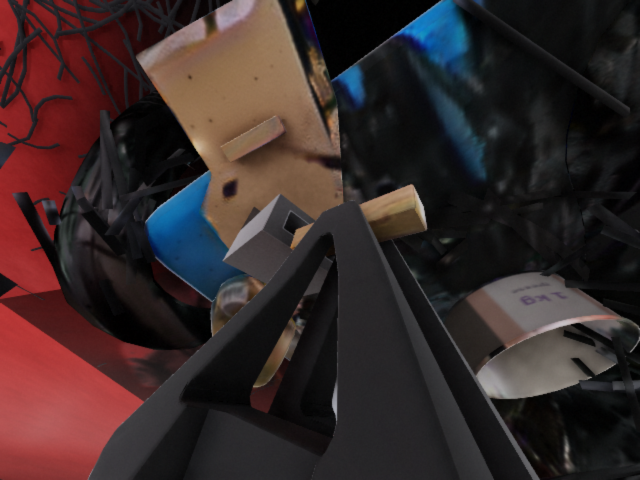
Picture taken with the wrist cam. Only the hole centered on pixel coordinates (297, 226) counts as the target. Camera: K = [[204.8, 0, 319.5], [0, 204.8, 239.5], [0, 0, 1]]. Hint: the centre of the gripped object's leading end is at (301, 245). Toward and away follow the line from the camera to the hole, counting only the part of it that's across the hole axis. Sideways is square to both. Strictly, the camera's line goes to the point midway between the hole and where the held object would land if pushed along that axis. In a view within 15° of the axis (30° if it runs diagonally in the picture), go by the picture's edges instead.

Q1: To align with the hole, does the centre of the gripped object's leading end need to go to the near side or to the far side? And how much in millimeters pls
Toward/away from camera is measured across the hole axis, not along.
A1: 9 mm to the far side
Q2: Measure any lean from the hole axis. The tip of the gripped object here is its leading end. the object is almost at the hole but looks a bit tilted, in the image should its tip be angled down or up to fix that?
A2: its tip should be angled down.
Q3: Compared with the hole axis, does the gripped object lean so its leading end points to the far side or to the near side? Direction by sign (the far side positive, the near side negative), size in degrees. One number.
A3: -7
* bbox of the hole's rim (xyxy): [283, 211, 309, 241]
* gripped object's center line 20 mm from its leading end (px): (340, 232)
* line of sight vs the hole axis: 43°
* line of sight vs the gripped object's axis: 49°
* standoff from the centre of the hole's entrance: 6 mm
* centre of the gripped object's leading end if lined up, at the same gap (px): (304, 221)
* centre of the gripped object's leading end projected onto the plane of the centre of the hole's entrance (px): (293, 249)
